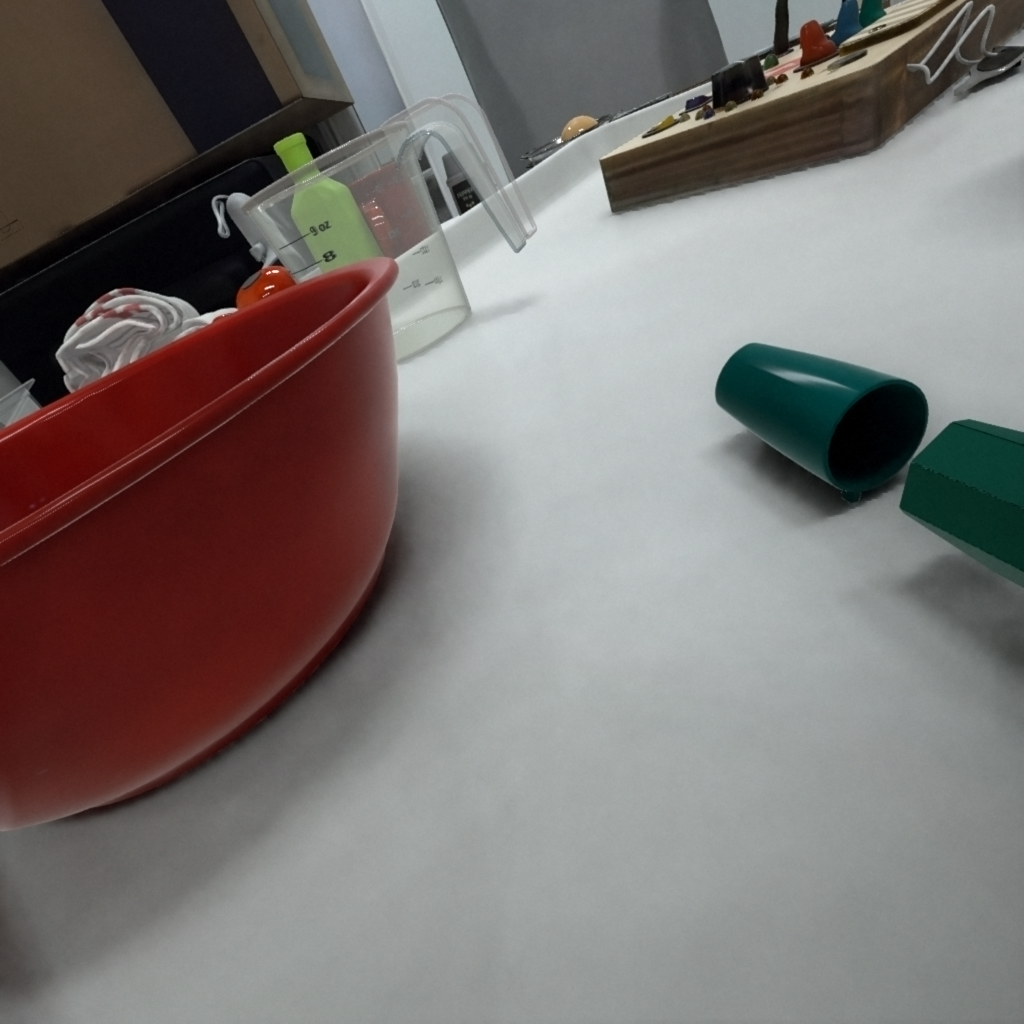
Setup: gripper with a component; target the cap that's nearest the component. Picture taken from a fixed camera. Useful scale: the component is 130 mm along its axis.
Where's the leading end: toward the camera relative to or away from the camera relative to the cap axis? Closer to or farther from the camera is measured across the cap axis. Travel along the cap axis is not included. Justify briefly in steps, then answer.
Leading end at (956, 475), cap at (875, 438)
Gap along the axis ≈ 17.6 mm
Pushed straight in, it lands at (849, 427)
Its miss has a component of 28.7 px toward the camera
Scale that way ≈ 4.8 px/mm
Offset = 28.7 / 4.8 = 6.0 mm
Answer: Toward
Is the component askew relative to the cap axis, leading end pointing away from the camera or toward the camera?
Away
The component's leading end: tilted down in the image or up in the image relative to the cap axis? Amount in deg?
2° down
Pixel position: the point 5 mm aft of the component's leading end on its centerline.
(995, 492)
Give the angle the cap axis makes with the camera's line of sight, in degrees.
50
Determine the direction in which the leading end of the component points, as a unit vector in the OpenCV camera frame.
[-0.22, -0.42, 0.88]
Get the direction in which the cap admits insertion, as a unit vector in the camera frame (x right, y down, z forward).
[-0.24, -0.46, 0.85]
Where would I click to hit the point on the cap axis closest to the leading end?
(984, 488)
